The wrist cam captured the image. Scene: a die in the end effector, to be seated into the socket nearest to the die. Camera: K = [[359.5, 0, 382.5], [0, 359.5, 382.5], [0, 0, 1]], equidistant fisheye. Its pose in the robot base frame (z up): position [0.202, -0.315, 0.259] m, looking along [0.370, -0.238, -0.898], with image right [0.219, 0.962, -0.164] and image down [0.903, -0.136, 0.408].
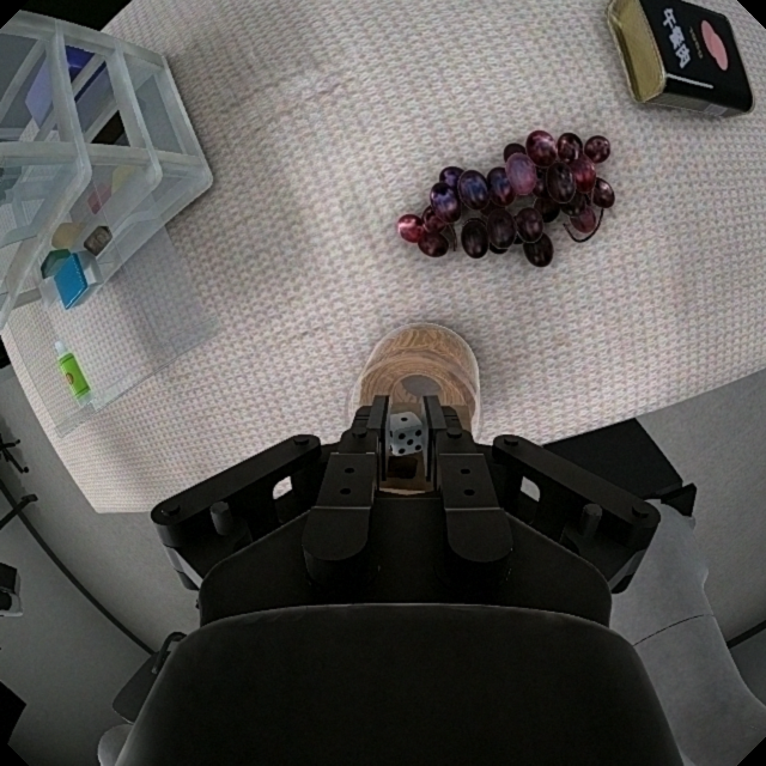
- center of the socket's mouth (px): (399, 466)
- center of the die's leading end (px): (404, 447)
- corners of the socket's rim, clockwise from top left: (384, 455), (418, 457), (414, 479), (378, 476)
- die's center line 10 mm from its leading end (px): (404, 429)
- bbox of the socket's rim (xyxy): [378, 455, 418, 479]
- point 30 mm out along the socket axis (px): (398, 409)
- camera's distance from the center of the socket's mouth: 16.5 cm
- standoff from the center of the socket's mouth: 4.5 mm
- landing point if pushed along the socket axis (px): (404, 454)
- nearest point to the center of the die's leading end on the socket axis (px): (399, 459)
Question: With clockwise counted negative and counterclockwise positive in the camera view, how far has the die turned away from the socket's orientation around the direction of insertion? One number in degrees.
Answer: +27.5°
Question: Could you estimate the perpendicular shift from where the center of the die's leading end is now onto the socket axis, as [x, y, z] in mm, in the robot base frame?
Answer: [-0.2, -1.1, 9.7]
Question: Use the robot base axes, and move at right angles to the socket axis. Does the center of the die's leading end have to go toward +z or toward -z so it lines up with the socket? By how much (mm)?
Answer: 9.7 mm +z
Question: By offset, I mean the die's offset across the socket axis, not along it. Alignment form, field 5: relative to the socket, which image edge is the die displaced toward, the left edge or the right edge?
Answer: Right edge
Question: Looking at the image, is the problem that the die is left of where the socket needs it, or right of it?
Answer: It's right of it.
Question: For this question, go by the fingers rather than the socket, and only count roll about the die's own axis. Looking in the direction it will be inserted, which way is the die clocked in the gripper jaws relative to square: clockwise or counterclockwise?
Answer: Counterclockwise
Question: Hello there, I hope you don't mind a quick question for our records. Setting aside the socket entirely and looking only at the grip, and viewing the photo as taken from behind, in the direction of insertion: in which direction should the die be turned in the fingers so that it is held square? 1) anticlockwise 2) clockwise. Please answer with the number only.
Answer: 2
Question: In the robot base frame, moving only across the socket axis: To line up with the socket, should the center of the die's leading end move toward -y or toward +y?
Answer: -y
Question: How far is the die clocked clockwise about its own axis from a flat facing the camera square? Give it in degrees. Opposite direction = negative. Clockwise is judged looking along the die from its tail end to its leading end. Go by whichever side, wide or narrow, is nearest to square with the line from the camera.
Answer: -20.8
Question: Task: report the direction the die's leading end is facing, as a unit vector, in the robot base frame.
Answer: [0.98, -0.20, -0.01]
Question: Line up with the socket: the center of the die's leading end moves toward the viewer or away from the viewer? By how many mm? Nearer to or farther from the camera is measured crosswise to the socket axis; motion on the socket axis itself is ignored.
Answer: 9.5 mm toward
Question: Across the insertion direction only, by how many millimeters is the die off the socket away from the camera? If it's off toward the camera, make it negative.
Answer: +9.5 mm
